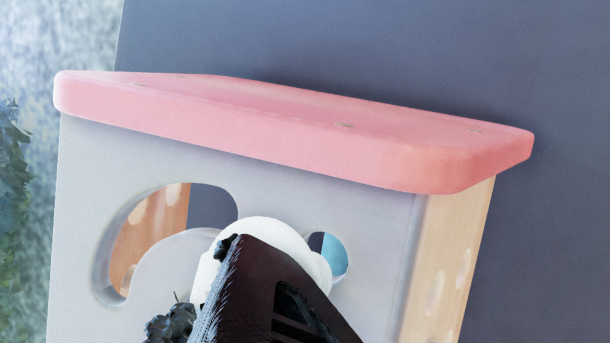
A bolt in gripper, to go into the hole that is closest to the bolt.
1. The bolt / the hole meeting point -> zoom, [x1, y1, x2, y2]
[240, 183, 400, 343]
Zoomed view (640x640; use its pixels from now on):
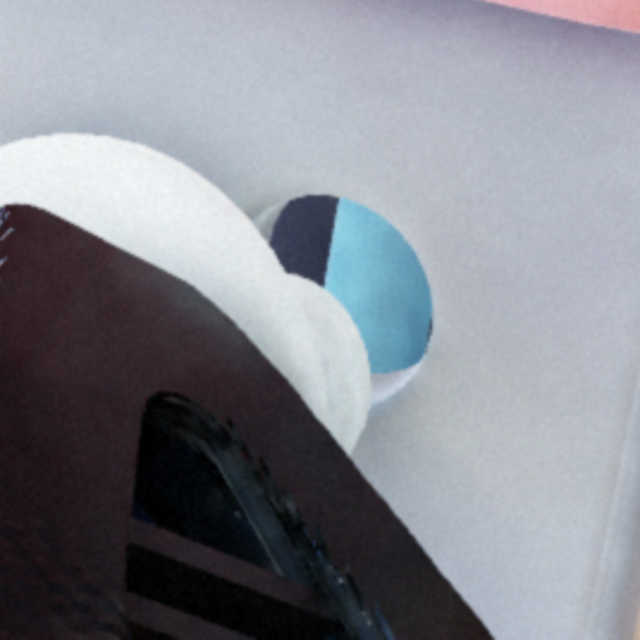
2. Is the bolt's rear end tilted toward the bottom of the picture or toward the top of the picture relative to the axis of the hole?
up
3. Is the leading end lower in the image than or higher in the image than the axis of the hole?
lower
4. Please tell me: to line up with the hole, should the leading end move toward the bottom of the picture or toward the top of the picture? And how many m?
up, 0.0033 m
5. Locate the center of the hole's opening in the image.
(324, 305)
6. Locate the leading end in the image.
(293, 376)
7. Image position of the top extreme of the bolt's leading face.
(303, 275)
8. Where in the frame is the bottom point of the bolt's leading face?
(283, 477)
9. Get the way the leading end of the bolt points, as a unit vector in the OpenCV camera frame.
[0.54, 0.06, 0.84]
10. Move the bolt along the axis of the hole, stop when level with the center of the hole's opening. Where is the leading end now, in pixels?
(324, 351)
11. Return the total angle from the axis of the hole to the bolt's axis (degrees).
14.7°
